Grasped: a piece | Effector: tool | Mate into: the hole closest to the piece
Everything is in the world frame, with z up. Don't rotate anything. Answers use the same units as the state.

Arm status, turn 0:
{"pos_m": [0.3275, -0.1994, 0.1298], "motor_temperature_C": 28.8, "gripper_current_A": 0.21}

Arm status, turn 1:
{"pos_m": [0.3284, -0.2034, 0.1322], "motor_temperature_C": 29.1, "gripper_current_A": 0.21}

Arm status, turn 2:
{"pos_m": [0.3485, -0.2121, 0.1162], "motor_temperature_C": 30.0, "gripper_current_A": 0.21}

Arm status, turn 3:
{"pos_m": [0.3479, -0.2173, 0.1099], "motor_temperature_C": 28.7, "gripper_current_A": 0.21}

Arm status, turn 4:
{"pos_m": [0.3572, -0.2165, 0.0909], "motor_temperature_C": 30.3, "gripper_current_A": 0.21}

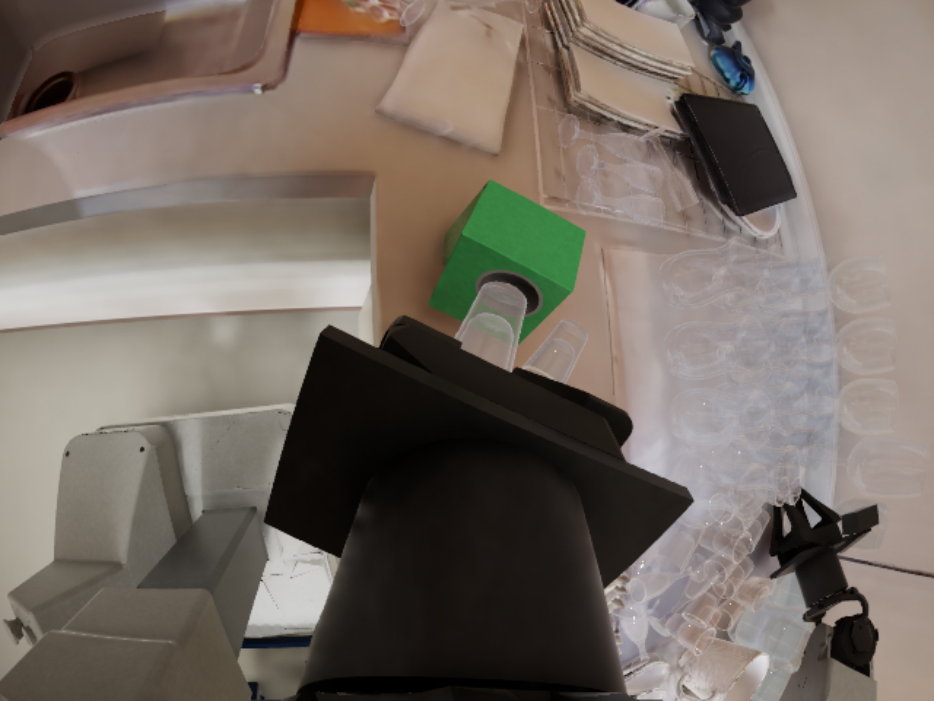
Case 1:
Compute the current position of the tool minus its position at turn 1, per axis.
[0.0288, -0.0131, -0.0413]

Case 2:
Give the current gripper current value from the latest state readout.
0.21 A
